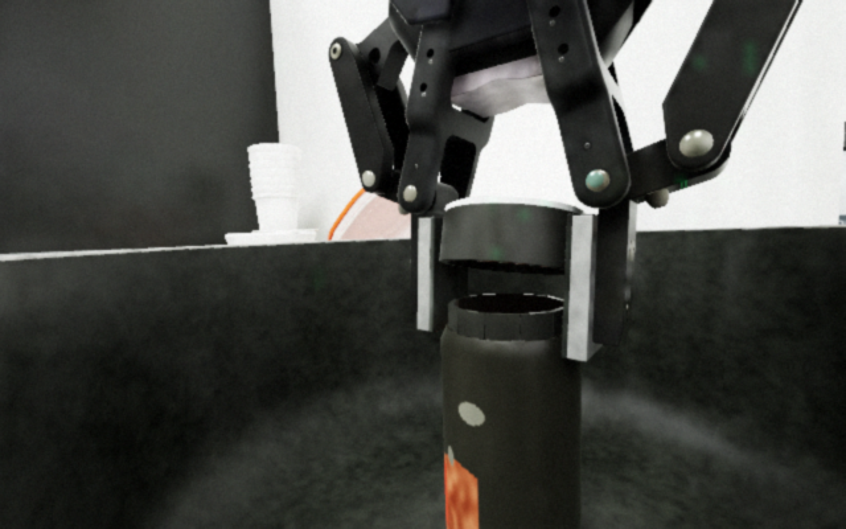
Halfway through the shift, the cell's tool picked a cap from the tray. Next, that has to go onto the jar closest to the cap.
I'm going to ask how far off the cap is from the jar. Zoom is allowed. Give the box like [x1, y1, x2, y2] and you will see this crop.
[410, 190, 620, 400]
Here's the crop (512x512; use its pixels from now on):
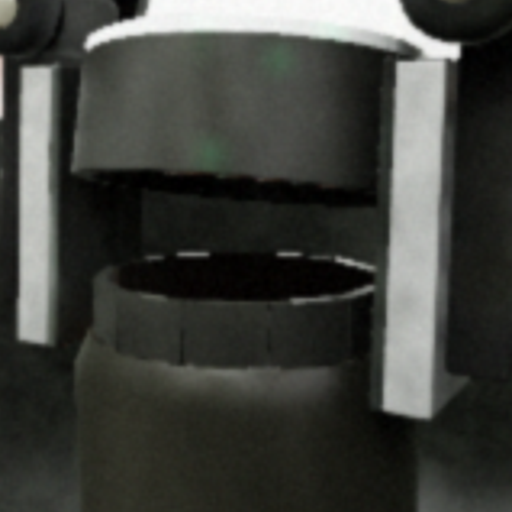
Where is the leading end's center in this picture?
x=239, y=190
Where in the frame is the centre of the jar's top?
x=238, y=274
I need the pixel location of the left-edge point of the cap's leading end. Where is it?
x=74, y=176
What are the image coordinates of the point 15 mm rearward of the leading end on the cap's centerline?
x=250, y=69
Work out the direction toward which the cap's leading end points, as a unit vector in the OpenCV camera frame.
[-0.10, 0.99, -0.06]
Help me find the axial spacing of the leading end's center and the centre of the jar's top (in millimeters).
10.3 mm
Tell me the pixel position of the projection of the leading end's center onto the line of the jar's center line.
x=236, y=190
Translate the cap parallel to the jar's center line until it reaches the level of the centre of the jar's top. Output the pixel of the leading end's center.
x=241, y=274
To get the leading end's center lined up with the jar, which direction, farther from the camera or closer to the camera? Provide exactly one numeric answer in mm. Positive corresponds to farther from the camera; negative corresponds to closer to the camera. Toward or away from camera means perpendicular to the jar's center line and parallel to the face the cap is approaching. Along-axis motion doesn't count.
-0.1
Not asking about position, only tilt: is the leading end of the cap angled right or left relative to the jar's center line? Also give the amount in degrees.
left, 6°
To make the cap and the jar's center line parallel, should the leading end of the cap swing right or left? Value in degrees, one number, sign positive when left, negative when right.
-6
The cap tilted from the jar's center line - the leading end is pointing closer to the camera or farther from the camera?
closer
